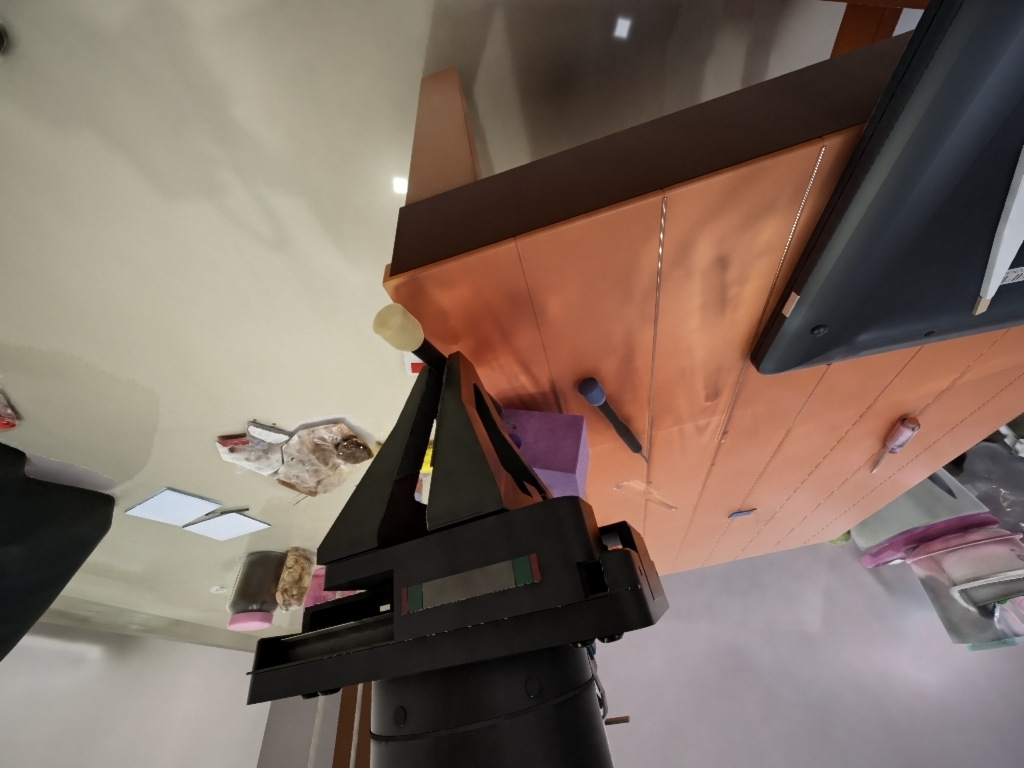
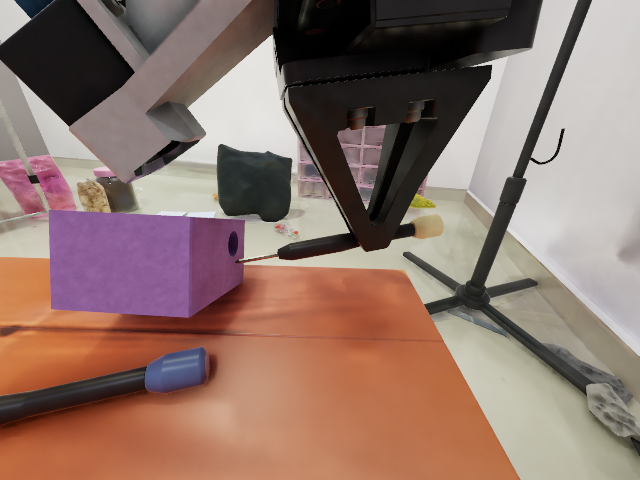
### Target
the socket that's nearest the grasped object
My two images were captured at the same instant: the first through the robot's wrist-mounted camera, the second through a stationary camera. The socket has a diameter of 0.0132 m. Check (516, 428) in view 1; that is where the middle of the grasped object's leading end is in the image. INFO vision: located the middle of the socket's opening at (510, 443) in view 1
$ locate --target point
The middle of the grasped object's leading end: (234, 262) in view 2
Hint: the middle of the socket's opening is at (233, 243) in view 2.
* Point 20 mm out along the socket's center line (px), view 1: (501, 425)
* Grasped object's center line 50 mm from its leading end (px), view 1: (474, 393)
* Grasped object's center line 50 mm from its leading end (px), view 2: (330, 244)
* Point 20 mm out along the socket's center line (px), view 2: (272, 245)
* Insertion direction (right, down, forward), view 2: [-1.00, -0.05, 0.03]
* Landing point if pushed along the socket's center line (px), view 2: (231, 262)
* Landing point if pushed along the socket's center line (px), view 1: (516, 430)
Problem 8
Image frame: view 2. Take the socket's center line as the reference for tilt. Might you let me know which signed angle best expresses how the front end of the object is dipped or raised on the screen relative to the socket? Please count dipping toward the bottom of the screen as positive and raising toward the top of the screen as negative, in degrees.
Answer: +13.6°
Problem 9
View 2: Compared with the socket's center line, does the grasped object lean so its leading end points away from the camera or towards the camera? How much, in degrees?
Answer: Towards, 6.9 degrees
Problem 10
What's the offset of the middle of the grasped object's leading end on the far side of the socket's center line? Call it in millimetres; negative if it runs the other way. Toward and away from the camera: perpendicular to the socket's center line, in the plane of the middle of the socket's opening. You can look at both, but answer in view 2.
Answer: 0
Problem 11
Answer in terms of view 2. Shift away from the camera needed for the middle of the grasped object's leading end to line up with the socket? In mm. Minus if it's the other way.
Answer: 0
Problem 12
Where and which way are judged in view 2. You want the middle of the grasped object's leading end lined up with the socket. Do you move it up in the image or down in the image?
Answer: Up
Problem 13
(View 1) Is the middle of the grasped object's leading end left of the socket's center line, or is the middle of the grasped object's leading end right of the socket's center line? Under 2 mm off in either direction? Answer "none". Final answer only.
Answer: Right
